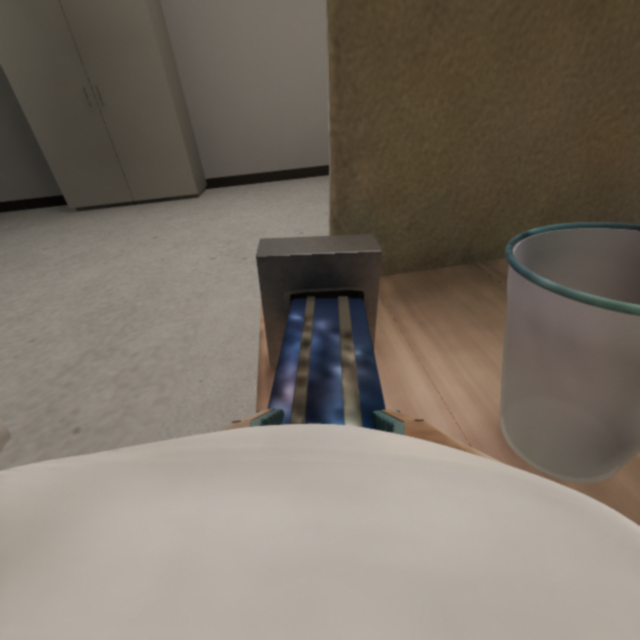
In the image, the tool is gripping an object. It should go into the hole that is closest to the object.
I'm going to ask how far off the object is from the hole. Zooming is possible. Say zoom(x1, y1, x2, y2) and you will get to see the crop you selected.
zoom(210, 260, 440, 490)
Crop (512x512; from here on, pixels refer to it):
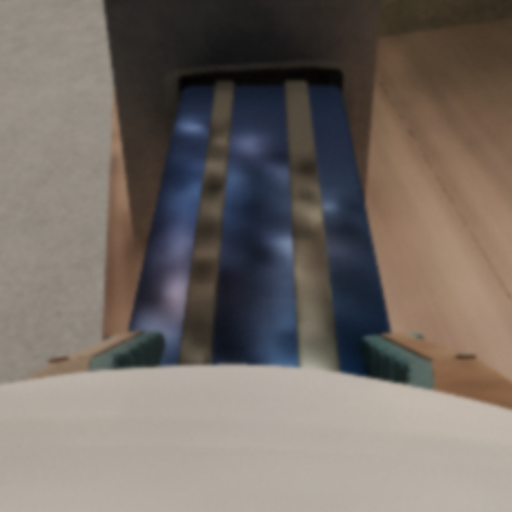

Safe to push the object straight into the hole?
No. Swing the object's tail end 5° right and 4° away from the camera, pivoting on its leading end. Then slide it straight in.

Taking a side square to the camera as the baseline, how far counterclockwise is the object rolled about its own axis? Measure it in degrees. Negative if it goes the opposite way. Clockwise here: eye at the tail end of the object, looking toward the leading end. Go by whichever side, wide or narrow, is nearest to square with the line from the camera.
1

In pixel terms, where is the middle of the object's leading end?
x=261, y=121

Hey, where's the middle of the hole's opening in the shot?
x=260, y=113

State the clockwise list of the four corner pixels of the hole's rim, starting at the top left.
x=175, y=73, x=343, y=65, x=339, y=151, x=181, y=159

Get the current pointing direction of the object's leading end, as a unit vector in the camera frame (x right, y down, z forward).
[0.02, -0.48, 0.88]

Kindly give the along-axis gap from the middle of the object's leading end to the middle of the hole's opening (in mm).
4.7 mm

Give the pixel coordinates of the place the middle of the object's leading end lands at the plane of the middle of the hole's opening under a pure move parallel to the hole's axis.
x=260, y=114

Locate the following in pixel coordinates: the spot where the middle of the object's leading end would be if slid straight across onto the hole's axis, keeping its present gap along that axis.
x=261, y=120
